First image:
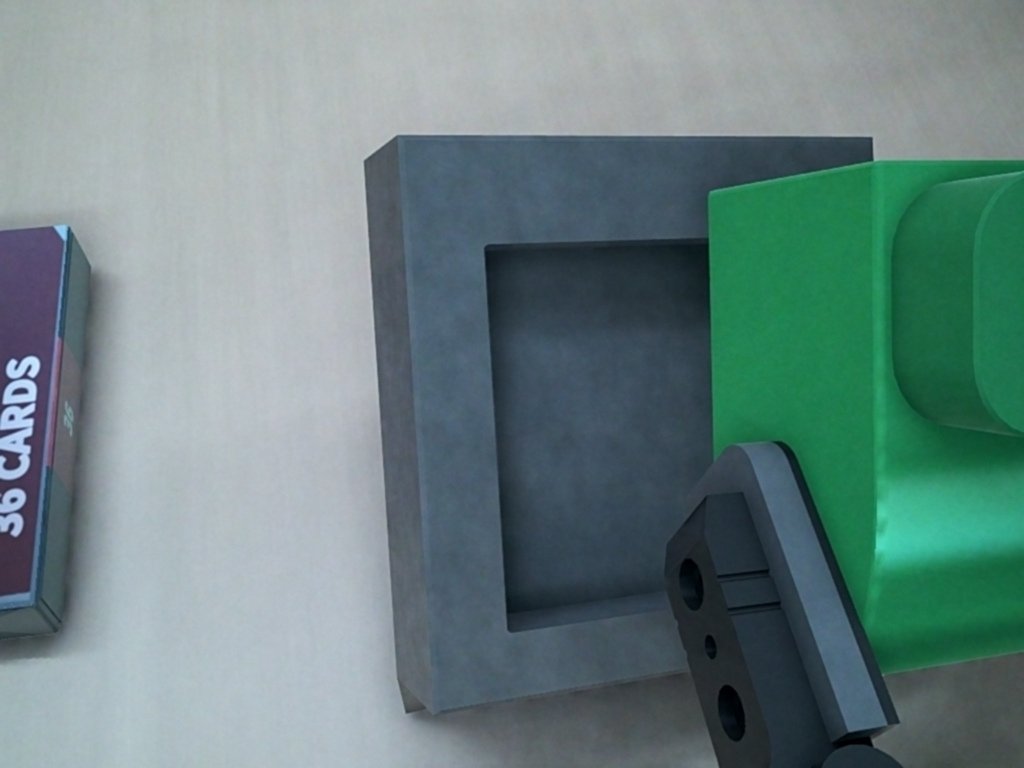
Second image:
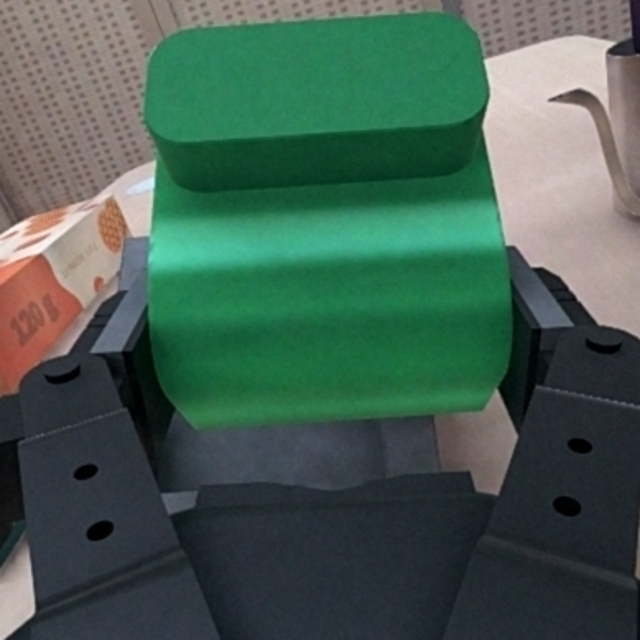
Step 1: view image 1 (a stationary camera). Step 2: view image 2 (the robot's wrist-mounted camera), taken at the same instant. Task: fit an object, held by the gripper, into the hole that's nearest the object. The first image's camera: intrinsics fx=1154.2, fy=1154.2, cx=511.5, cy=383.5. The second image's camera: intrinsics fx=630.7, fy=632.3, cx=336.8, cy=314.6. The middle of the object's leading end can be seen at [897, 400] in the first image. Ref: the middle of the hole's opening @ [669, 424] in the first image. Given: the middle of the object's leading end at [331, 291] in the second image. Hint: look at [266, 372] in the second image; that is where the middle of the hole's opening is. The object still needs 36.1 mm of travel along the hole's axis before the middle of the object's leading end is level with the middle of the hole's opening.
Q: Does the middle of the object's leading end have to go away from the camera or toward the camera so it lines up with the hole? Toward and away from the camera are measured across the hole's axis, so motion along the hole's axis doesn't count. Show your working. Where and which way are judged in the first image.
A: The first image: leading end at [897, 400], hole at [669, 424]
The second image: leading end at [331, 291], hole at [266, 372]
Let g be the gap along the axis, d the offset away from the first image's camera, and s the offset downward in the first image
s ≈ -6.4 mm
In the first image it looks 33.1 mm out along the axis: 0.47 g + 0.88 d + 0.03 s = 33.1
In the second image it looks 14.0 mm out along the axis: 0.41 g - 0.33 d - 0.85 s = 14.0
Solving: g = 35.9 mm, d = 18.7 mm
=> Toward
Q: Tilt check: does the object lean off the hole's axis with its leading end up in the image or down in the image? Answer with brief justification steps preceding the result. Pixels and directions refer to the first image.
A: Leading end at [897, 400]
20 mm back along its center line: [993, 413]
If it were straight, that would be at [996, 405]
The difference has a component of 8.7 px down in the image
At about 7.55 px/mm, that's 8.7 / 7.55 = 1.2 mm
Its tail end leans asin(1.2 / 20) = 3° that way, so its leading end points up in the image
=> Up
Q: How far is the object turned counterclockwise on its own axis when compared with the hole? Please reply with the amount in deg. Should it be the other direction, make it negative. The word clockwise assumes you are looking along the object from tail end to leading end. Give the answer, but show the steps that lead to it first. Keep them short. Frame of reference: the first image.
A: Across its leading end, its midline runs from [896, 188] to [899, 606]
Matched to the hole, that would run from [895, 188] to [900, 605]
So it's rolled about 0°
=> 0
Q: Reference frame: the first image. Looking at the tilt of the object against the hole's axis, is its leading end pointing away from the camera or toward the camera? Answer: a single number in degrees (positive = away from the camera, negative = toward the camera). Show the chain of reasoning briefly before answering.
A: Leading end at [897, 400]
20 mm back along its center line: [993, 413]
If it were straight, that would be at [996, 405]
The difference has a component of 2.4 px toward the camera
At about 6.03 px/mm, that's 2.4 / 6.03 = 0.4 mm
Its tail end leans asin(0.4 / 20) = 1° that way, so its leading end points away from the camera
=> 1
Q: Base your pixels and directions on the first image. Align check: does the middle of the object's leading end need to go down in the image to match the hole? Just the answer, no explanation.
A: Yes
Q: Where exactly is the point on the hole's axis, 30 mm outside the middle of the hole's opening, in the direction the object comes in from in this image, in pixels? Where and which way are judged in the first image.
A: [764, 434]
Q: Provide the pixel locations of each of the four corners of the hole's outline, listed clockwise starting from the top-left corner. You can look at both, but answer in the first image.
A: [483, 244], [816, 234], [833, 584], [507, 633]
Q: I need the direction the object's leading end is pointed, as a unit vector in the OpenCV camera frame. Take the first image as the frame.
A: [-0.32, -0.07, 0.95]
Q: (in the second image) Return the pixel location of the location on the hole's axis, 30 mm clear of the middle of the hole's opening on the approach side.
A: [252, 322]
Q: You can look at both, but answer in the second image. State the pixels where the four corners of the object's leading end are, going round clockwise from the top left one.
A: [204, 191], [446, 174], [484, 411], [194, 430]
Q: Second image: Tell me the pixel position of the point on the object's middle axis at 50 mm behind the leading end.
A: [318, 149]
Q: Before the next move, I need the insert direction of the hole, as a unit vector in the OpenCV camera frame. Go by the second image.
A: [0.01, 0.48, 0.88]
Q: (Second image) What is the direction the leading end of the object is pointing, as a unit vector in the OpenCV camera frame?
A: [0.03, 0.43, 0.90]
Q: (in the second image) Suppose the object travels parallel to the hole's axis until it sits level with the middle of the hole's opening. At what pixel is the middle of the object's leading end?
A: [333, 356]
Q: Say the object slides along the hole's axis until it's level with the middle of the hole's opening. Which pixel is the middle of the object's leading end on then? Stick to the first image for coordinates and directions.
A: [765, 394]
